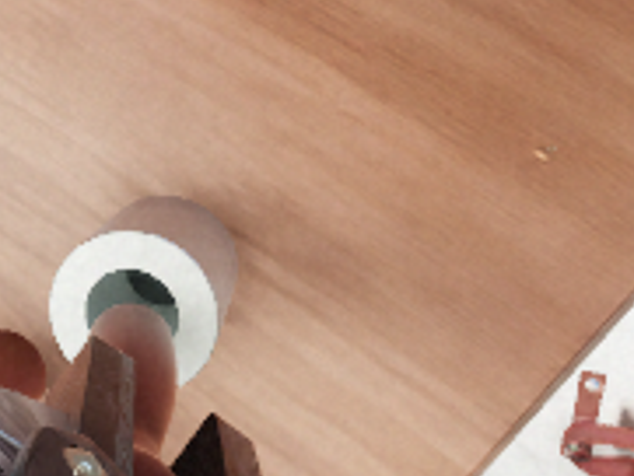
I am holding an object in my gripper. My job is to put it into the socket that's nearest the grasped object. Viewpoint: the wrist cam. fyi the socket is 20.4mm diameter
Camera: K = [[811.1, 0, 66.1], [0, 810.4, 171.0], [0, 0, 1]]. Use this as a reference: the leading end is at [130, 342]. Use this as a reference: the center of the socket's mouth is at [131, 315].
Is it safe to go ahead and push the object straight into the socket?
No. Tilt the object's tail end 11° left, pivoting on its leading end. Move the object 5.1 mm toward the top of the picture. Then slide it straight in.
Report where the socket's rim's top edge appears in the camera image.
[131, 268]
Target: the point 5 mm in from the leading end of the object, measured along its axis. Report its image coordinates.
[129, 351]
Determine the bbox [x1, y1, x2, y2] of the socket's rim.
[85, 268, 178, 361]
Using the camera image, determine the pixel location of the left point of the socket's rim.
[84, 310]
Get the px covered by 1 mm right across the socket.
4.7
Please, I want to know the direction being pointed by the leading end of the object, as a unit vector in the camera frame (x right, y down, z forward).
[0.10, -0.15, 0.98]
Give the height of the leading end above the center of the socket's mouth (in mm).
2.7 mm
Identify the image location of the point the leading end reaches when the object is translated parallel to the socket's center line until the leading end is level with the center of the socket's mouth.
[133, 338]
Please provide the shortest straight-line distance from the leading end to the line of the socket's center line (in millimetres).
5.1 mm
